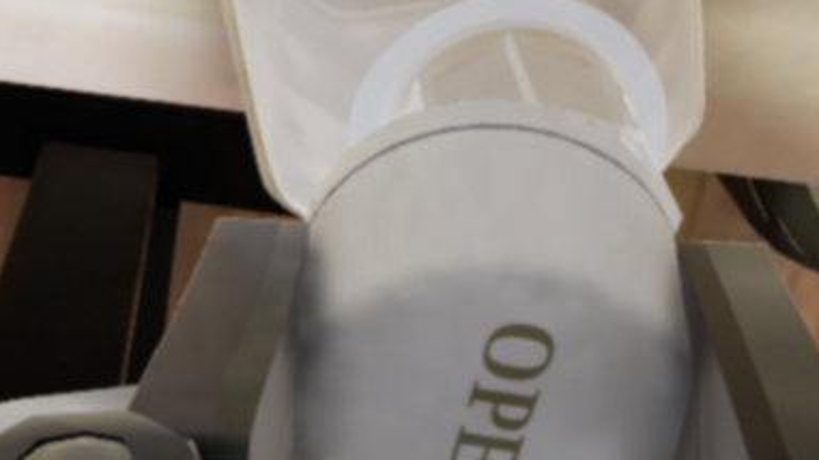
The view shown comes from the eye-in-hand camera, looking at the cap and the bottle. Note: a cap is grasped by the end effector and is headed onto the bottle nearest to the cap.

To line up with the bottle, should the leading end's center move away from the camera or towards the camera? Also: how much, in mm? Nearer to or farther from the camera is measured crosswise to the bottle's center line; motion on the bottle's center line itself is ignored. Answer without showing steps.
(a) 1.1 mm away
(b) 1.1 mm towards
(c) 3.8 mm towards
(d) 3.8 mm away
d
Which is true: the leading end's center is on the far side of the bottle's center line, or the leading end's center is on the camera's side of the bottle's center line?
Camera's side
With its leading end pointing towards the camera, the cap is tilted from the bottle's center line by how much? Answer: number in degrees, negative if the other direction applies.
4
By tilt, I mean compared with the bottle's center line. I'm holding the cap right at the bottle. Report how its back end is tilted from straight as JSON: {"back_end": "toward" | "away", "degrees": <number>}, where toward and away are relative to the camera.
{"back_end": "away", "degrees": 4}
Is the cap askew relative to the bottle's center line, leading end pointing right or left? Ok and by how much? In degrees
Right, 8°
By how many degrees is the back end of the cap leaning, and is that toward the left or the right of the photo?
8°, toward the left.
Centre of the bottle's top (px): (540, 233)
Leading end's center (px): (488, 256)
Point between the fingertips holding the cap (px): (487, 341)
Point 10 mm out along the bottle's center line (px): (559, 291)
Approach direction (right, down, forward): [-0.14, -0.45, 0.88]
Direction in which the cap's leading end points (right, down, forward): [-0.02, -0.55, 0.84]
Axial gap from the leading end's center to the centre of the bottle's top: 7.7 mm
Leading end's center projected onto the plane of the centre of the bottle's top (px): (477, 213)
